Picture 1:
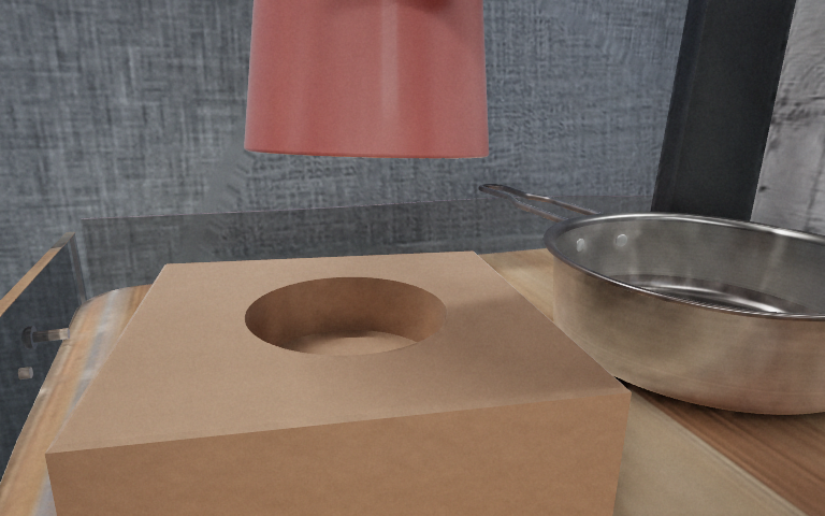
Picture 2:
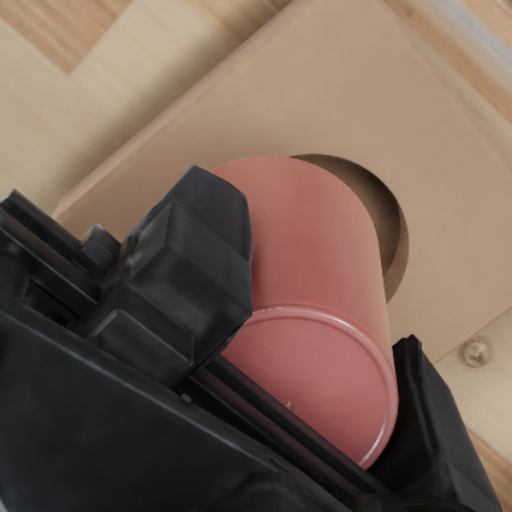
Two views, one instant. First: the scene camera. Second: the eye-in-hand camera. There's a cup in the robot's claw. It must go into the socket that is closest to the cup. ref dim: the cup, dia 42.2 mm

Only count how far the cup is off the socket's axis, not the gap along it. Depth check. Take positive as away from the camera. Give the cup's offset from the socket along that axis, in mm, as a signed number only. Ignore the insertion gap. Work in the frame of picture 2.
-9.8

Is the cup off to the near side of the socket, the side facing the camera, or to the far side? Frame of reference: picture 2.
near

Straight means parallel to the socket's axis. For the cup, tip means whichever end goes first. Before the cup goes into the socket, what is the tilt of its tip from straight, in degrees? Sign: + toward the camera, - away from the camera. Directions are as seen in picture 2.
+5°

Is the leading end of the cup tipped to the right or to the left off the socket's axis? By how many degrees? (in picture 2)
Left, 1°

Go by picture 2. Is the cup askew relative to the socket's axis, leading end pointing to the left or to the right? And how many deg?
Left, 1°
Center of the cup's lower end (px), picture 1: (368, 152)
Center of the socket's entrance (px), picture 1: (347, 309)
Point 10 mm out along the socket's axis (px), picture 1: (347, 265)
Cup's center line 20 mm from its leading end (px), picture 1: (369, 32)
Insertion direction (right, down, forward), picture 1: [-0.02, 0.96, 0.30]
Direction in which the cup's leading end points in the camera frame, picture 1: [-0.03, 0.98, 0.21]
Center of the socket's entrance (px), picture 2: (311, 249)
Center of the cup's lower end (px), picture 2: (266, 263)
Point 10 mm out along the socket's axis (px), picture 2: (313, 264)
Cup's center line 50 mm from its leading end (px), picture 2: (284, 399)
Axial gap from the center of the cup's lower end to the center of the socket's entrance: 35.0 mm
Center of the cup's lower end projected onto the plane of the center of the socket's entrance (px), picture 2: (263, 212)
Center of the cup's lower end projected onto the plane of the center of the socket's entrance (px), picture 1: (368, 334)
